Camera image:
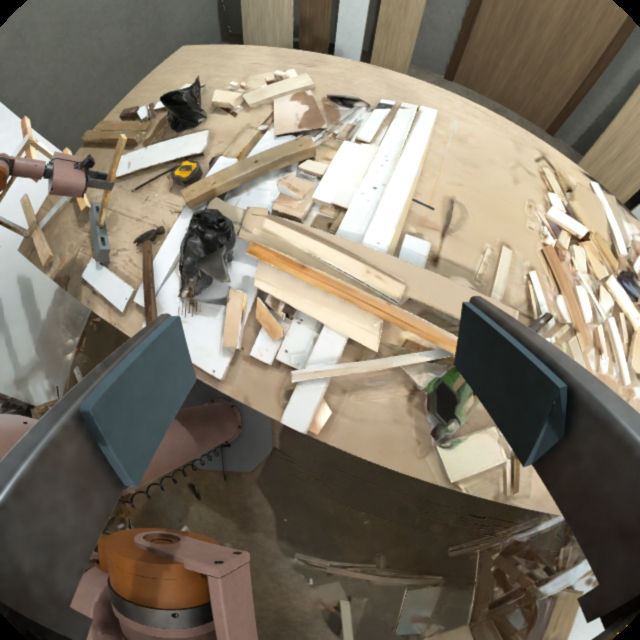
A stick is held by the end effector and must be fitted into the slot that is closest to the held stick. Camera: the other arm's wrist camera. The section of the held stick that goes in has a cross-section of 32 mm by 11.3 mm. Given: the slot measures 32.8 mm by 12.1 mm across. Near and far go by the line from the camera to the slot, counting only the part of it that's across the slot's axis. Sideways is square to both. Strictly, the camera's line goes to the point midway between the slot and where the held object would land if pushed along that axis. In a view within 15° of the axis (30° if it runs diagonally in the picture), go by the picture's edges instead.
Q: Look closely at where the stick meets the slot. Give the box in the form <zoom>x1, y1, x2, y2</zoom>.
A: <zoom>50, 160, 150, 260</zoom>
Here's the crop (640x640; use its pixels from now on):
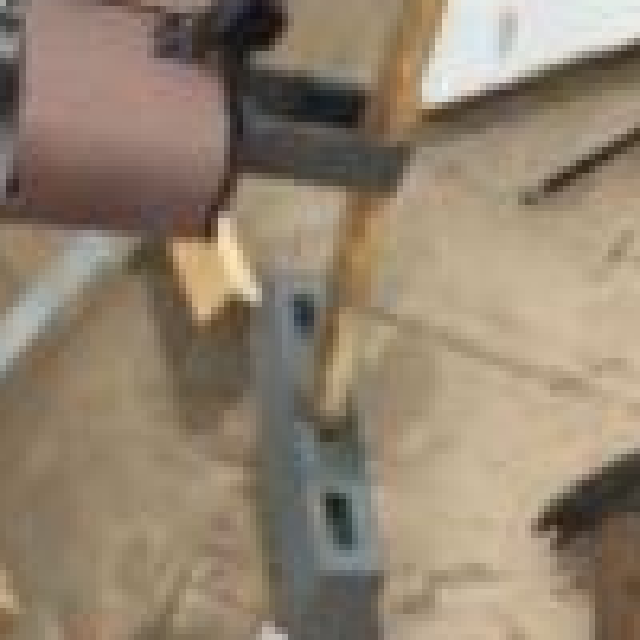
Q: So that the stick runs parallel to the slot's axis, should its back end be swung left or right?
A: Right
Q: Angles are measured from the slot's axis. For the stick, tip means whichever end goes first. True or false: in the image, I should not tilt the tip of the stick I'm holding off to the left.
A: False
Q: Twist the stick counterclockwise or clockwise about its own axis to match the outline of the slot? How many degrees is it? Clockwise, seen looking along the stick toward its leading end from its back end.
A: Unclear from this view: probably between 16.0 degrees clockwise and 14.0 degrees counterclockwise. I'd look again from closer, or from another side.
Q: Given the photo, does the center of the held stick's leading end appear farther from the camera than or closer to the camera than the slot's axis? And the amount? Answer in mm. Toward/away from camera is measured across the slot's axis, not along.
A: Can't tell exactly from this view: somewhere between 8 mm closer and 9 mm farther. A closer look or another angle would help.
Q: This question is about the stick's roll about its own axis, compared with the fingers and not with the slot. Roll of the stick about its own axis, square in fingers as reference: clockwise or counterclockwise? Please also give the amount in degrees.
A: Hard to tell from this view: probably between 1.0 degrees counterclockwise and 32.0 degrees counterclockwise. A closer look or another angle would help.
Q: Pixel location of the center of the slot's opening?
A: (321, 414)
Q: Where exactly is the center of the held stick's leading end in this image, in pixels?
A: (321, 406)
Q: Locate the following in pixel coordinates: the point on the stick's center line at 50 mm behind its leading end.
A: (340, 312)
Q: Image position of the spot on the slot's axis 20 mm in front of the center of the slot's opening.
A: (333, 381)
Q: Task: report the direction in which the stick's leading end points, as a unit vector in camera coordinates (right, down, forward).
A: [-0.59, 0.58, 0.57]
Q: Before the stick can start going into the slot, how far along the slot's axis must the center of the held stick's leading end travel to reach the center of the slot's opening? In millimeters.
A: Hard to tell at this size: probably 0 to 71 mm. A closer look would settle it.
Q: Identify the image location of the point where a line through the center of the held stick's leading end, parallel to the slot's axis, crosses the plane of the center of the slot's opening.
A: (317, 415)
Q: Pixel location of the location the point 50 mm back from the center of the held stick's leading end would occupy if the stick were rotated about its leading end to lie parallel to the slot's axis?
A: (354, 320)
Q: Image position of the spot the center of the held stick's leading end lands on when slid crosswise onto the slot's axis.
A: (324, 405)
